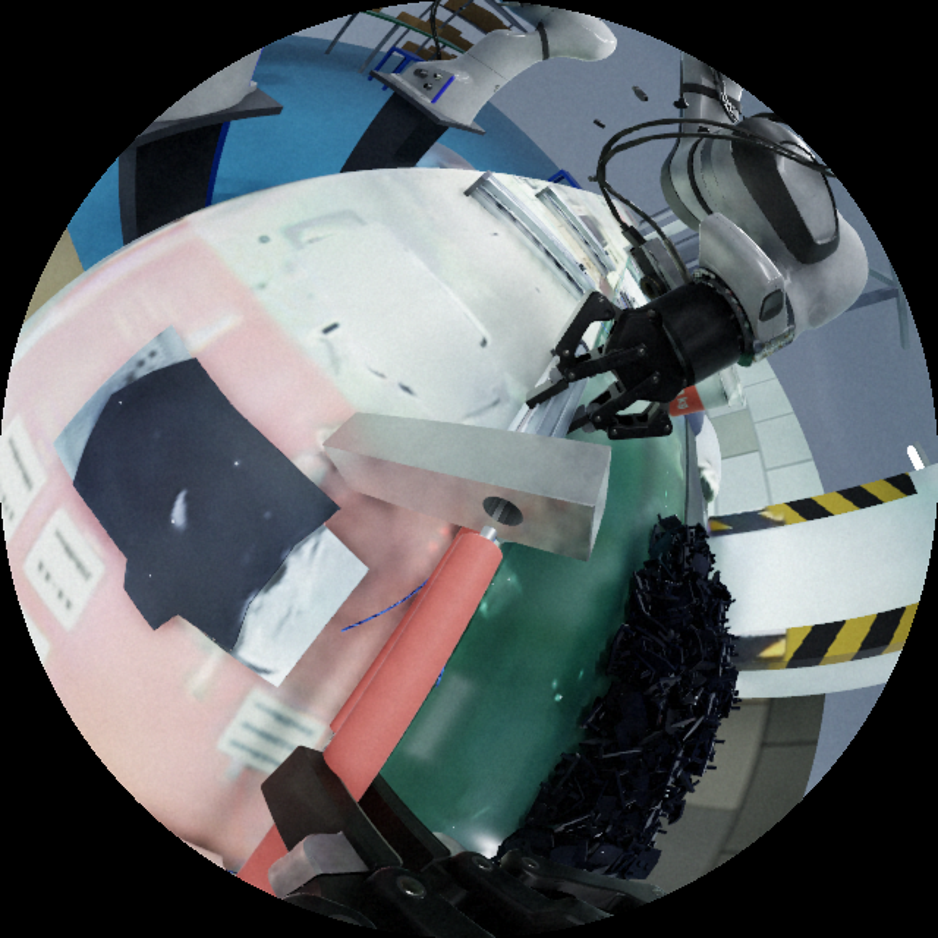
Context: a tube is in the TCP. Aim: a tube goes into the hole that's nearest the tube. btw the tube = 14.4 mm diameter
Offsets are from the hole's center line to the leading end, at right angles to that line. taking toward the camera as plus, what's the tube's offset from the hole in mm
+3.2 mm
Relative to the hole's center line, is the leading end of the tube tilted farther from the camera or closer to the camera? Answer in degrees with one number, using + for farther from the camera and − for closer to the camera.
0
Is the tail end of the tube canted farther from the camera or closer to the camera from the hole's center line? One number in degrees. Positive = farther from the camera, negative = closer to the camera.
0
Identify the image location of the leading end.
x=490, y=529
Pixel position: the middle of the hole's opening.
x=502, y=511
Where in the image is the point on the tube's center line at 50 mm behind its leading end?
x=409, y=671
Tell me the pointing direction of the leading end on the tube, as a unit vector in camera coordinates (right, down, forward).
[0.45, -0.68, 0.58]
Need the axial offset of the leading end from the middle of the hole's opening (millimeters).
10.0 mm
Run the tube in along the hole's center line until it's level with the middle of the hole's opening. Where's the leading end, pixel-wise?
x=503, y=506
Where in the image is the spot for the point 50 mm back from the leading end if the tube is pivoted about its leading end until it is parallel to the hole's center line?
x=407, y=670
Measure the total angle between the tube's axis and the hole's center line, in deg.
1 degree
